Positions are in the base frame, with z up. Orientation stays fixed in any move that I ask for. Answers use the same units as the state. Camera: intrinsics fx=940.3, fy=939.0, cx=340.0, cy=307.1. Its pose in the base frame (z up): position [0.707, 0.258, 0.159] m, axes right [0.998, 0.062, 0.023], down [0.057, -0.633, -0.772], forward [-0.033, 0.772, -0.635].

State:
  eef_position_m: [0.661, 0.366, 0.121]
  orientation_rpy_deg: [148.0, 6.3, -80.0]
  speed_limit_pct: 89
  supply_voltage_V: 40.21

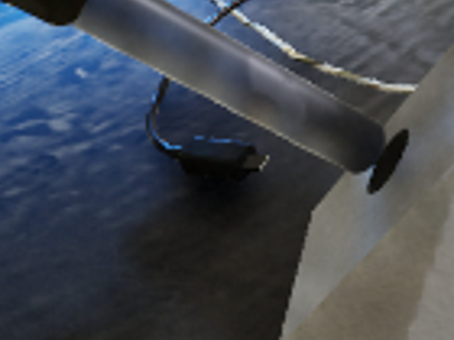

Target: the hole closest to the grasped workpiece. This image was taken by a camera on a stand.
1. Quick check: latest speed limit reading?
89%
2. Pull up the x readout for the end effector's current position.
0.661 m
